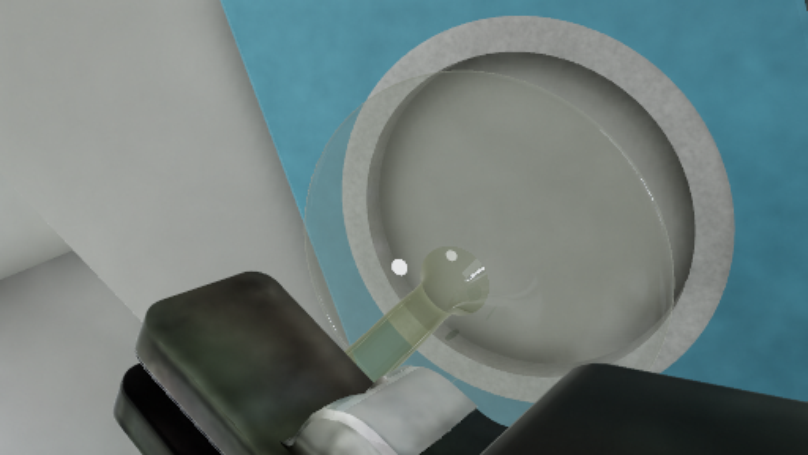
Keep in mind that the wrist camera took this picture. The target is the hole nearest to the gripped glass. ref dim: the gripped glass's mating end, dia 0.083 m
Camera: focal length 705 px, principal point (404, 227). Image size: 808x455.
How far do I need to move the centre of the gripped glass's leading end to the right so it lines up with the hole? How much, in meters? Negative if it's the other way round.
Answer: -0.001

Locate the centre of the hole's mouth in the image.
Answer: (513, 225)

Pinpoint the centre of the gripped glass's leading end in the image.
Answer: (470, 266)

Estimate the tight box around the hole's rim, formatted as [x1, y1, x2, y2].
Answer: [367, 52, 695, 375]

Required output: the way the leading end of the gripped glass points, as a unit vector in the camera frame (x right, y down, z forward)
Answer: [0.45, -0.30, 0.84]

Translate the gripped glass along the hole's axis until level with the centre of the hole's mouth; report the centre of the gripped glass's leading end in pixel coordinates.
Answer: (517, 221)

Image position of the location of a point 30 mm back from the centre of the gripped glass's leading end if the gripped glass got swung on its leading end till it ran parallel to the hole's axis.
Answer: (407, 325)
